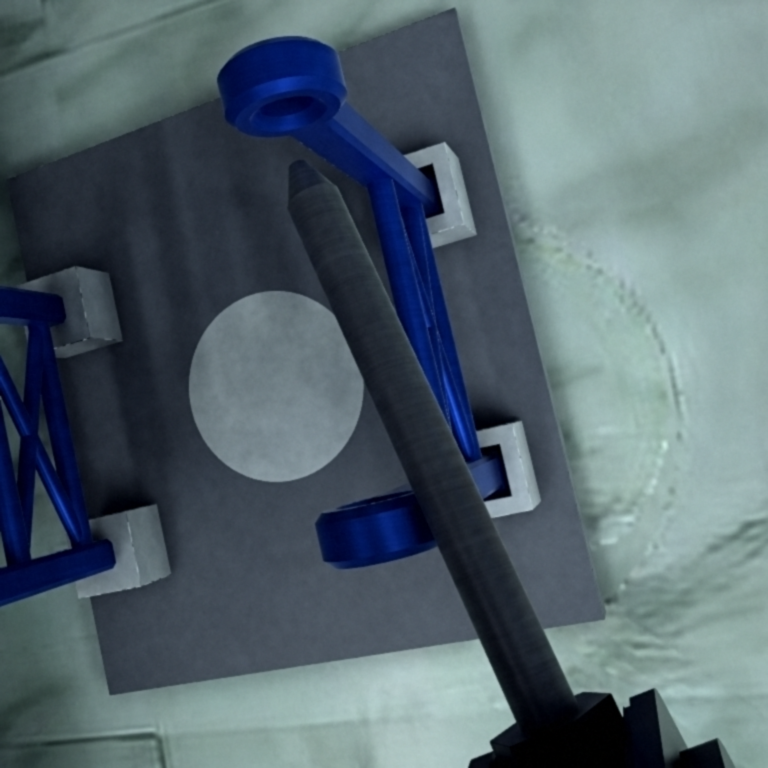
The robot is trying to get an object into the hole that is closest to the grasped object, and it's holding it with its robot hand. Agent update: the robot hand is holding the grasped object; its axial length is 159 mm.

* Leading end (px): (296, 164)
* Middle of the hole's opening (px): (288, 114)
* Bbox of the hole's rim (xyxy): [252, 97, 324, 130]
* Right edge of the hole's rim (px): (324, 106)
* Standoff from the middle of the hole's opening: 12 mm
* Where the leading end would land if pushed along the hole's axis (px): (285, 112)
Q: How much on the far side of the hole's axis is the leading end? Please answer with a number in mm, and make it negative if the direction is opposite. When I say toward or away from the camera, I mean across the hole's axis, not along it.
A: -2
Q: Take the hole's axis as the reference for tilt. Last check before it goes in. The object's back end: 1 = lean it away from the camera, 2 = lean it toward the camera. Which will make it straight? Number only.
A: 1
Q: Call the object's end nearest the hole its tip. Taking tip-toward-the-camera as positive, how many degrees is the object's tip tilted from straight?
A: -10 degrees
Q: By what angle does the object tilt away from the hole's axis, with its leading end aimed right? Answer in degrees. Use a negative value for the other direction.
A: -11
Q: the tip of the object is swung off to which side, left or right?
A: left
